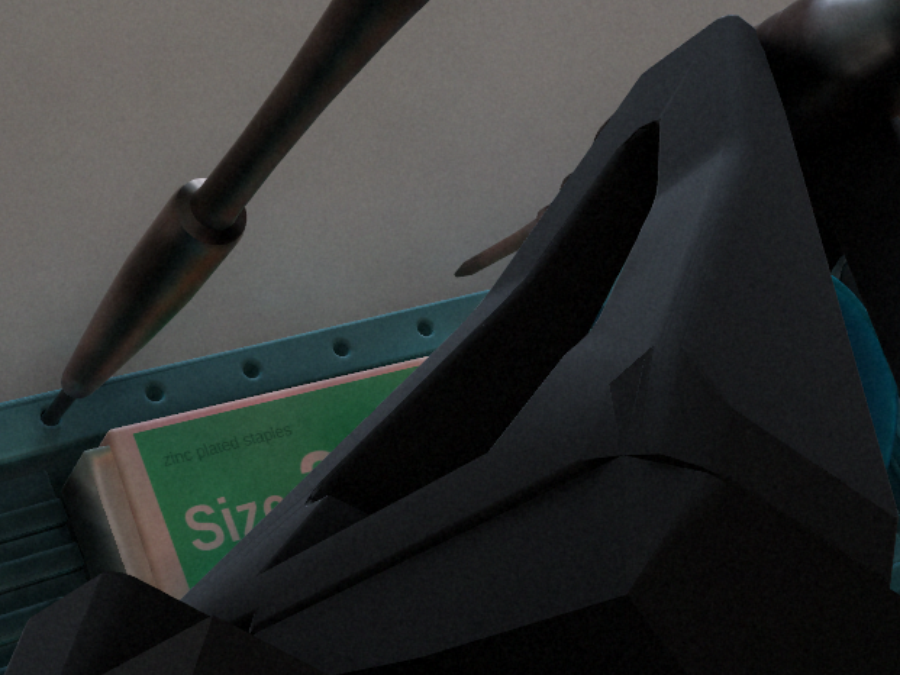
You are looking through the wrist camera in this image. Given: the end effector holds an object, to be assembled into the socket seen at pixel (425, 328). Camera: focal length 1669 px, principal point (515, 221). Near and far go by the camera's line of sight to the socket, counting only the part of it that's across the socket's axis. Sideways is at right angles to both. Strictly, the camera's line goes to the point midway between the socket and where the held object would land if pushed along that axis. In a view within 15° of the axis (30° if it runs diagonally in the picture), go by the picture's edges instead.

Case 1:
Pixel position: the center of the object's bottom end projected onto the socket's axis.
(533, 201)
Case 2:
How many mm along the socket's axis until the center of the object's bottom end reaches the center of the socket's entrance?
38 mm
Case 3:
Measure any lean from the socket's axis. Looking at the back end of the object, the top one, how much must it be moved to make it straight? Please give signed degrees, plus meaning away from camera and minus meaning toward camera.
+3°
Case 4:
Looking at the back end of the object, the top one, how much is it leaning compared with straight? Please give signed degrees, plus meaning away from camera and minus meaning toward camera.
-3°
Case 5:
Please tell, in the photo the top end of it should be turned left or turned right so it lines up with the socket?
left
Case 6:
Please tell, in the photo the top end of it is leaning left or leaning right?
right
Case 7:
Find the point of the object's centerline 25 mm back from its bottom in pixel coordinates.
(569, 212)
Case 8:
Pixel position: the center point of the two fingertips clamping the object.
(765, 85)
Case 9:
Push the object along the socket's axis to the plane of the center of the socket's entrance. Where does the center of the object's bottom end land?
(351, 399)
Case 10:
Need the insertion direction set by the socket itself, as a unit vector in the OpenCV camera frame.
[-0.43, 0.51, 0.74]
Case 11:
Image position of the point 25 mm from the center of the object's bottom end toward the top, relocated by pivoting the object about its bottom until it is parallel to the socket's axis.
(541, 172)
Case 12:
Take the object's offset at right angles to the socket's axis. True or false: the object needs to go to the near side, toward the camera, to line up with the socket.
False
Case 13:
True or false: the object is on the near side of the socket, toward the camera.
True
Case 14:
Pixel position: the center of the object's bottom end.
(456, 274)
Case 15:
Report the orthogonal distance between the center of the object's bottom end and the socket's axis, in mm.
19
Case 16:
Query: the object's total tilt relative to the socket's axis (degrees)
13
